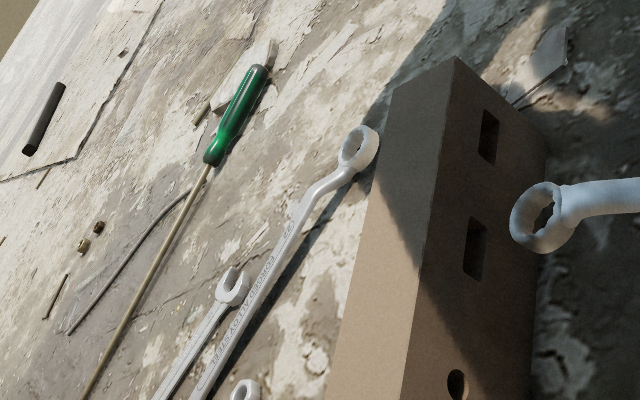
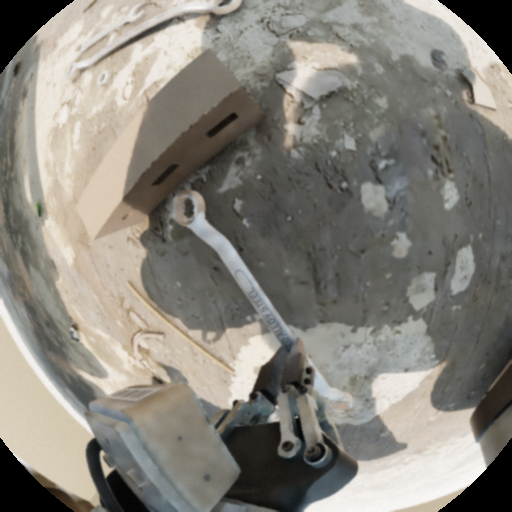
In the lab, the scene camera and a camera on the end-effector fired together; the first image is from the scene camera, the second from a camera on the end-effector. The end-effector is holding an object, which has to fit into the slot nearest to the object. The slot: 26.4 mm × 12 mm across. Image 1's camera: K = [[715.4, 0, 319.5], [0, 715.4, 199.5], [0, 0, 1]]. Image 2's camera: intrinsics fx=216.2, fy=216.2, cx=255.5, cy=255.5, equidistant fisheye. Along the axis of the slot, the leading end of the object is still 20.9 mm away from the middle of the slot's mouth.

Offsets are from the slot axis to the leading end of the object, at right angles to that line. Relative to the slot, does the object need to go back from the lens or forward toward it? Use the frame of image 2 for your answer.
Back from the lens, 2 mm.

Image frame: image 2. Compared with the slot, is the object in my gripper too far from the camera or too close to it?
It's too close to the camera.

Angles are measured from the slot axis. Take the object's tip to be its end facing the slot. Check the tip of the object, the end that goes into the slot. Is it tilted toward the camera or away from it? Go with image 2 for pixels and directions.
Away from it

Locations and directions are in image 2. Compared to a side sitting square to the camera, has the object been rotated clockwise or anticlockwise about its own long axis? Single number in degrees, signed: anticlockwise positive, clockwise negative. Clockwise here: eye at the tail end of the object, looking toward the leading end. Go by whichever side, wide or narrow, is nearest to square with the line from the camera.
32

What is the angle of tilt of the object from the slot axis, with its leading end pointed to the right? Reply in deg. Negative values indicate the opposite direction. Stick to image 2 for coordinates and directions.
0

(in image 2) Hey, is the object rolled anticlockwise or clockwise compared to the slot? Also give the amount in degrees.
Anticlockwise, 2°
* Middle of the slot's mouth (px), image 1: (475, 248)
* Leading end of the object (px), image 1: (517, 229)
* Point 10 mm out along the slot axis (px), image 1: (495, 242)
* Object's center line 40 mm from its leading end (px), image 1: (605, 189)
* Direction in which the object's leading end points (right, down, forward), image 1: [-0.56, 0.38, 0.73]
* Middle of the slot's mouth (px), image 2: (165, 175)
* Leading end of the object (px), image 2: (179, 194)
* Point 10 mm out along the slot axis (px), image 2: (171, 185)
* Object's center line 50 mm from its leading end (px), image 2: (214, 249)
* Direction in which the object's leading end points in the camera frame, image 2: [-0.55, -0.83, -0.04]
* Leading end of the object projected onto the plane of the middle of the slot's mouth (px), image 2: (166, 173)
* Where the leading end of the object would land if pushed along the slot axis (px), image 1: (474, 242)
